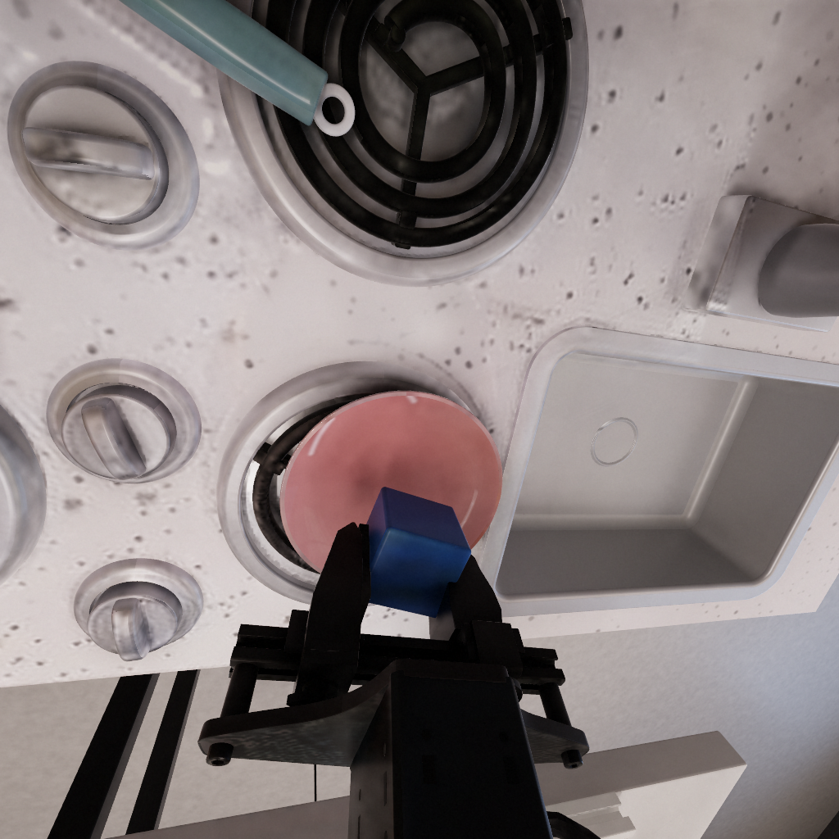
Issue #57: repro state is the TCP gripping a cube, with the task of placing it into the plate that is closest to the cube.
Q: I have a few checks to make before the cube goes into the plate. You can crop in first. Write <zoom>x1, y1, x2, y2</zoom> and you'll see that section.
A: <zoom>200, 330, 580, 710</zoom>
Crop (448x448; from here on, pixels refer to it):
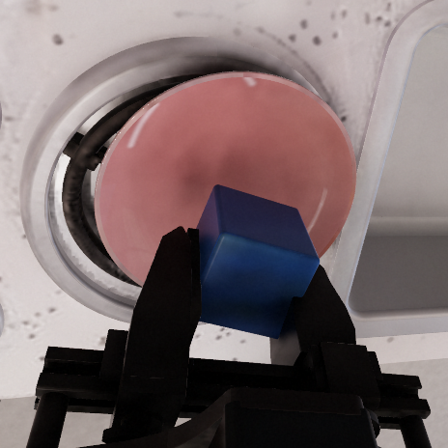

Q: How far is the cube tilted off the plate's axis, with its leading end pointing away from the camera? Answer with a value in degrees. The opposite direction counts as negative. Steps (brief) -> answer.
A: If it were straight, the cube would be seen about 38° from end-on
It's seen about 33° from end-on
Its rear end leans 38 - 33 = 5° towards the camera, so its leading end points away from the camera
Answer: 5

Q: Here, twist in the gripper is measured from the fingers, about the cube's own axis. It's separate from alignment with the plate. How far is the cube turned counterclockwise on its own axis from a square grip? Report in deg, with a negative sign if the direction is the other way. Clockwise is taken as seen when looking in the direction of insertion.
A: -8

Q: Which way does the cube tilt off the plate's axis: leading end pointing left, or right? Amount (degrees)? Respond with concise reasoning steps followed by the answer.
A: Leading end at [241, 232]
20 mm back along its center line: [248, 269]
If it were straight, that would be at [255, 271]
The difference has a component of 5.1 px left
At about 3.37 px/mm, that's 5.1 / 3.37 = 1.5 mm
Its rear end leans asin(1.5 / 20) = 4° that way, so its leading end points right
Answer: Right, 4 degrees
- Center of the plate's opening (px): [233, 199]
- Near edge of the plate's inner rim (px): [194, 86]
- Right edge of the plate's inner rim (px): [348, 155]
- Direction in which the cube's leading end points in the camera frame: [-0.14, -0.31, 0.94]

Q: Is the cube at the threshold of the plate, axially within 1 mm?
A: No
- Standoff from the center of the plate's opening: 19.1 mm
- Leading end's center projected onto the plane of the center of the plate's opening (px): [230, 201]
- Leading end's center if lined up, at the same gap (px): [244, 229]
